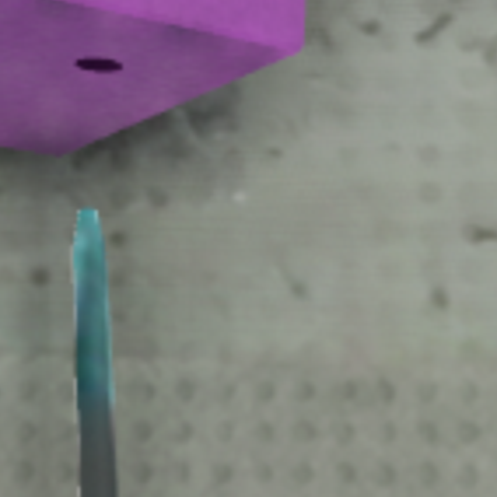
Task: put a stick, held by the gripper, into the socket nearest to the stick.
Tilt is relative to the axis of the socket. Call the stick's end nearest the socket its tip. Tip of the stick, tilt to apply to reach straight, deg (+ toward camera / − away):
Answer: 6°
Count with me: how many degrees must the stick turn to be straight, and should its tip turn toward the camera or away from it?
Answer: 6 degrees, toward the camera.
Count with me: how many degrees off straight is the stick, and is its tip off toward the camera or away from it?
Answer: 6 degrees, away from the camera.
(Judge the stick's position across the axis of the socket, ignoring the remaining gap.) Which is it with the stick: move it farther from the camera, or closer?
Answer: Move it closer to the camera, 8.3 mm.
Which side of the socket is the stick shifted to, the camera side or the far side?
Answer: The far side, 8.3 mm.
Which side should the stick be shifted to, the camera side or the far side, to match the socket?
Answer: The camera side, 8.3 mm.
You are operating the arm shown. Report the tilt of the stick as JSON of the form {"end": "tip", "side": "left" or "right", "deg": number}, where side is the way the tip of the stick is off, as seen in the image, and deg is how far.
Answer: {"end": "tip", "side": "left", "deg": 6}
